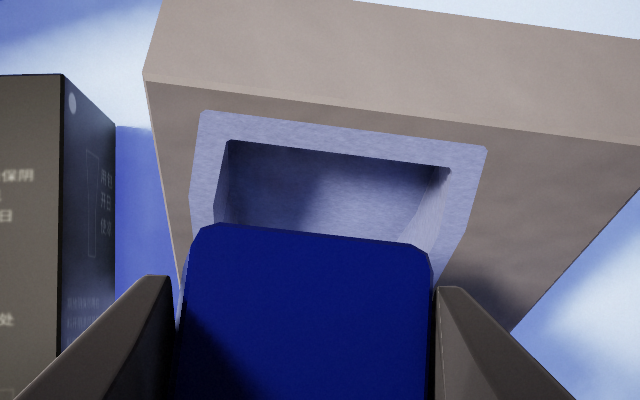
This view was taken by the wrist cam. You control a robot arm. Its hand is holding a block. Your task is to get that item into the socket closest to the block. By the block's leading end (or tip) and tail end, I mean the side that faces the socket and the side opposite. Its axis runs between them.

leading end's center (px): [298, 267]
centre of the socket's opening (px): [320, 246]
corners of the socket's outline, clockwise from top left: [208, 136], [470, 170], [395, 320], [218, 299]
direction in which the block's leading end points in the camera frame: [0.09, -0.96, 0.26]
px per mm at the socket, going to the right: 6.1
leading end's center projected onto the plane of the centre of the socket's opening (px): [305, 211]
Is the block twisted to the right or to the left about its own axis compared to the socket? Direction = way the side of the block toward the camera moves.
right
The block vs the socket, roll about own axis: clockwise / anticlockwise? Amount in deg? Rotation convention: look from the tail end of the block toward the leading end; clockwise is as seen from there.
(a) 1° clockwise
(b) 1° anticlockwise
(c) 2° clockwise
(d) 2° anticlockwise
c
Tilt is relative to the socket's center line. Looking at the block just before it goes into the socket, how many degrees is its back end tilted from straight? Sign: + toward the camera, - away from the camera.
-16°
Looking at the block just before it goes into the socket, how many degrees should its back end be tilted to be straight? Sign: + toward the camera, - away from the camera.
+16°
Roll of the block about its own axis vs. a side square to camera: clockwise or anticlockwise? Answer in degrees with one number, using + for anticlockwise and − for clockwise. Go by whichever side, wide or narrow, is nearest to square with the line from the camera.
-4
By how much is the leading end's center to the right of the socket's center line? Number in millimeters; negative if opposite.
-3.0
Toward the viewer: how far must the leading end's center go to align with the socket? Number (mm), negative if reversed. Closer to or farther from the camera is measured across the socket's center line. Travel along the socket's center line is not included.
-10.9
